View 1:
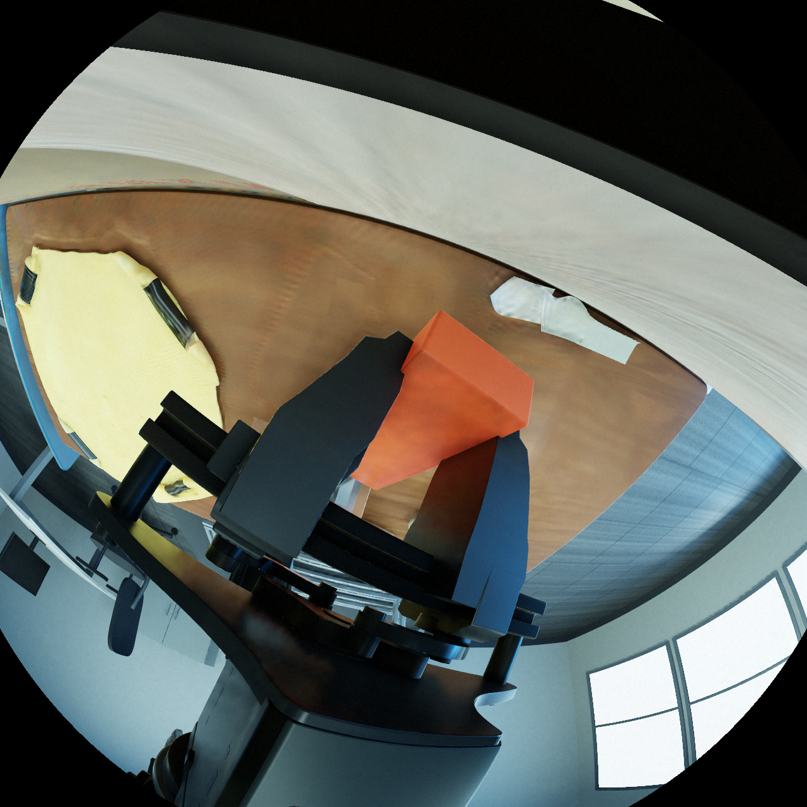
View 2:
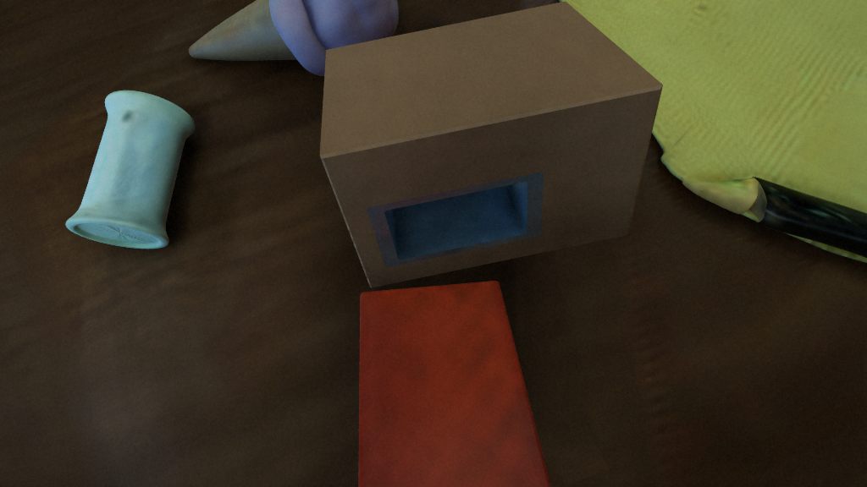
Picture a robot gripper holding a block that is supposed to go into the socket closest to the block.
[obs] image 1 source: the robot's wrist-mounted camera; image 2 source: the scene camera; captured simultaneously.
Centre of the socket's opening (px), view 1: [321, 480]
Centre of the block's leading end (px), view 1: [354, 462]
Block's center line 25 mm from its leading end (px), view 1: [375, 447]
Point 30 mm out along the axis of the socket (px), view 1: [333, 468]
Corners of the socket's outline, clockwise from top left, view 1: [296, 452], [356, 476], [346, 506], [284, 482]
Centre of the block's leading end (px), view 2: [430, 304]
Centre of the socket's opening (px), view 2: [459, 222]
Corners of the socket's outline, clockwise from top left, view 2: [384, 210], [527, 181], [526, 233], [398, 260]
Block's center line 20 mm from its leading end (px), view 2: [441, 394]
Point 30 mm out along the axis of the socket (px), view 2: [493, 340]
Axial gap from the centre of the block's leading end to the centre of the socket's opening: 11.8 mm
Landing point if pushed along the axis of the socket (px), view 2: [423, 264]
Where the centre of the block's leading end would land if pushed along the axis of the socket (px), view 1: [347, 467]
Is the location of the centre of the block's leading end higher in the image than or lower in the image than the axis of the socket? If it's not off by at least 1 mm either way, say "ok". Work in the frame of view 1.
Higher
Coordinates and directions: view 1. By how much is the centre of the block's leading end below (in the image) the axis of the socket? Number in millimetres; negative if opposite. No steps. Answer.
-7.4
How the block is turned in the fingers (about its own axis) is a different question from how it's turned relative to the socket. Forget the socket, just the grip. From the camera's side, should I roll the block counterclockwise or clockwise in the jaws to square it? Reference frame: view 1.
clockwise
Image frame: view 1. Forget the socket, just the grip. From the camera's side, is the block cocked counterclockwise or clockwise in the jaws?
counterclockwise
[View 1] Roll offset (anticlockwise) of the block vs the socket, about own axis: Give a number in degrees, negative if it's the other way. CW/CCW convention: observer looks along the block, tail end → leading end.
-7
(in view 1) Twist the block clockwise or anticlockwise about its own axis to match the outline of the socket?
Anticlockwise
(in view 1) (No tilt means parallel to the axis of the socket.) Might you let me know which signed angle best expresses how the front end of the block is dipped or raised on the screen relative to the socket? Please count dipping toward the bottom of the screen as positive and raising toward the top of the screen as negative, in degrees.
+2°
